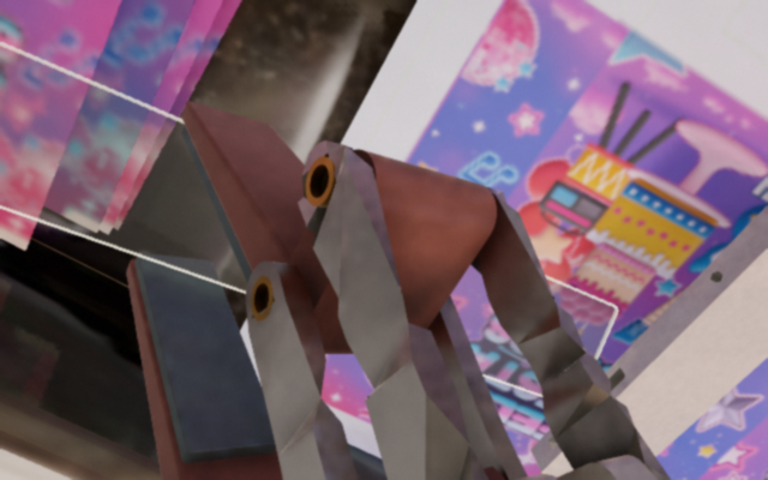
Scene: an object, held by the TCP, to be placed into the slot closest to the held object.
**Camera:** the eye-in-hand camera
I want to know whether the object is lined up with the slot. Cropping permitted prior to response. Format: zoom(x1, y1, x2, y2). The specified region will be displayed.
zoom(330, 110, 700, 480)
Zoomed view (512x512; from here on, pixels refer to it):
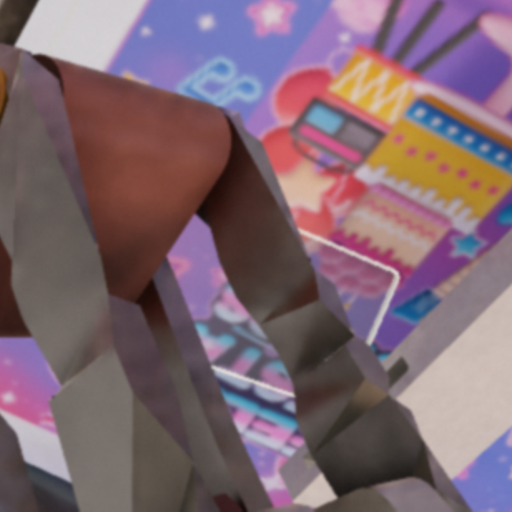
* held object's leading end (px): (369, 342)
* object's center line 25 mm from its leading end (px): (281, 308)
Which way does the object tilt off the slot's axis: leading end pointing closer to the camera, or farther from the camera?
closer
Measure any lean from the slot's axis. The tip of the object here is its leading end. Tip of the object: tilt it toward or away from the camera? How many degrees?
Away, 7°
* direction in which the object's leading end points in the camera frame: [0.88, 0.36, 0.29]
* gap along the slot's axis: 3.2 mm
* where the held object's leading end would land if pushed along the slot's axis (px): (379, 345)
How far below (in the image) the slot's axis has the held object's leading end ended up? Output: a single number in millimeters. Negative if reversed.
-16.8
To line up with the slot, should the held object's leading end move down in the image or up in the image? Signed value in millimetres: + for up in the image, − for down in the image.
-16.8
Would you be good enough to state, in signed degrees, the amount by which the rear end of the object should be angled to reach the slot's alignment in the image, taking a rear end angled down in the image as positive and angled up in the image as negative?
+3°
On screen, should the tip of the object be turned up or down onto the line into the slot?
up
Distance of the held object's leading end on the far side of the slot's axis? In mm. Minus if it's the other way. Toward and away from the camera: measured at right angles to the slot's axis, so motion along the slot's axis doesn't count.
-2.4
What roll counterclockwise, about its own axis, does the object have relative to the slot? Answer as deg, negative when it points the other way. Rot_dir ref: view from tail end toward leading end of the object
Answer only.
+24
